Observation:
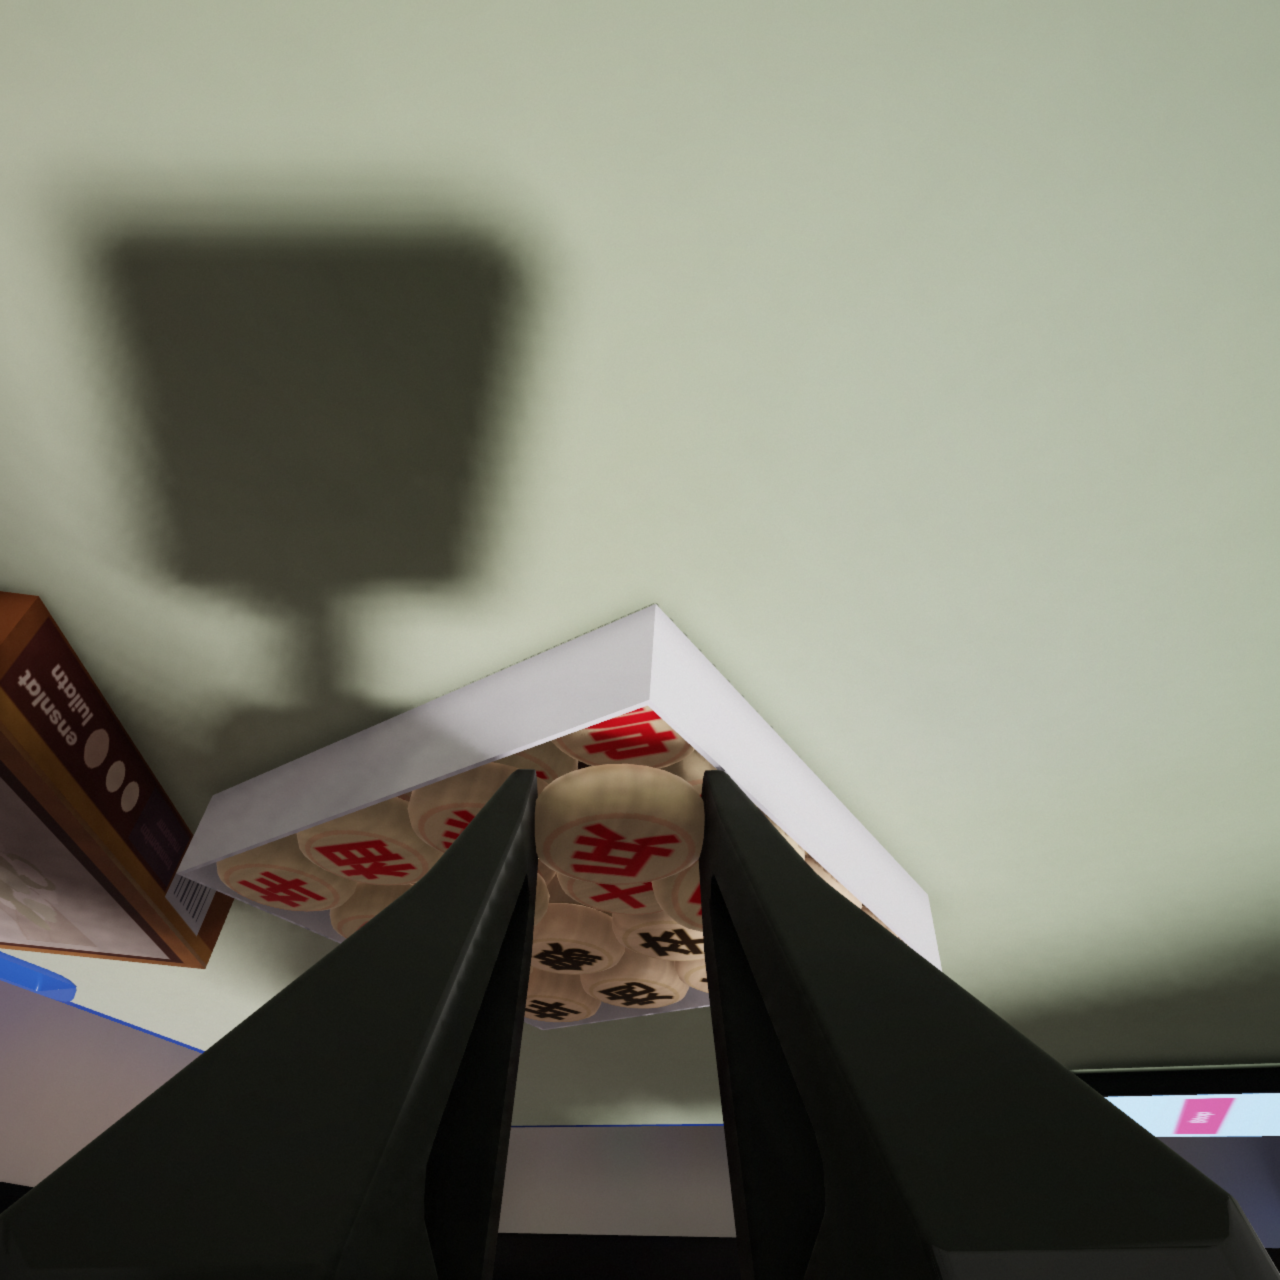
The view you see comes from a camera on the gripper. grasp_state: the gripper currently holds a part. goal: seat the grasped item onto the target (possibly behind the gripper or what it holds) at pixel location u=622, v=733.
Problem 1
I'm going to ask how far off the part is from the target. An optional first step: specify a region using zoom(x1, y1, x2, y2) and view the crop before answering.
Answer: zoom(470, 630, 740, 900)
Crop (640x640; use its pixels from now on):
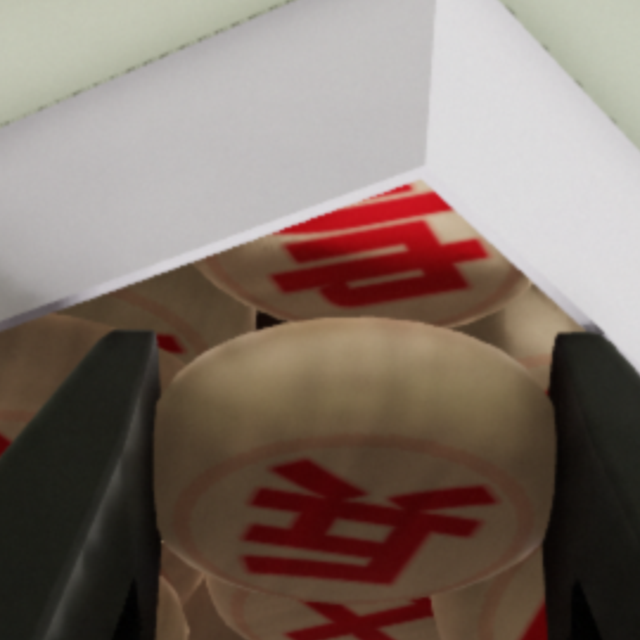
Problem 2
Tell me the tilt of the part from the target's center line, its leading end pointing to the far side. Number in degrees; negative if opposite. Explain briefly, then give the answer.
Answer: If it were straight, the part would be seen about 61° from end-on
It's seen about 60° from end-on
Its back end leans 61 - 60 = 1° to the near side, so its leading end points to the far side
Answer: +1
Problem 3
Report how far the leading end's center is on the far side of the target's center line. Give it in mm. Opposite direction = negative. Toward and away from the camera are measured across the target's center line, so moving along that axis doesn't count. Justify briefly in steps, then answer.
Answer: Leading end at (354,410), target at (362,246)
Gap along the axis ≈ 9.7 mm
Pushed straight on, it lands at (365,283)
Its miss has a component of 36.5 px to the far side
Scale that way ≈ 8.46 px/mm
Offset = 36.5 / 8.46 = 4.3 mm
Answer: +4.3
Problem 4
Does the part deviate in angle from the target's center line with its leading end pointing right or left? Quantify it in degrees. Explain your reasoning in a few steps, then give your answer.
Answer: Leading end at (354,410)
10 mm back along its center line: (353,557)
If it were straight, that would be at (341,558)
The difference has a component of 12.6 px right
At about 16.64 px/mm, that's 12.6 / 16.64 = 0.8 mm
Its back end leans asin(0.8 / 10) = 5° that way, so its leading end points left
Answer: Left, 5°
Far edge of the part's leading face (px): (345,505)
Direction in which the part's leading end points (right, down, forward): [-0.02, -0.74, 0.67]
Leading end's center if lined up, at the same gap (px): (350,375)
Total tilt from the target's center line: 4°
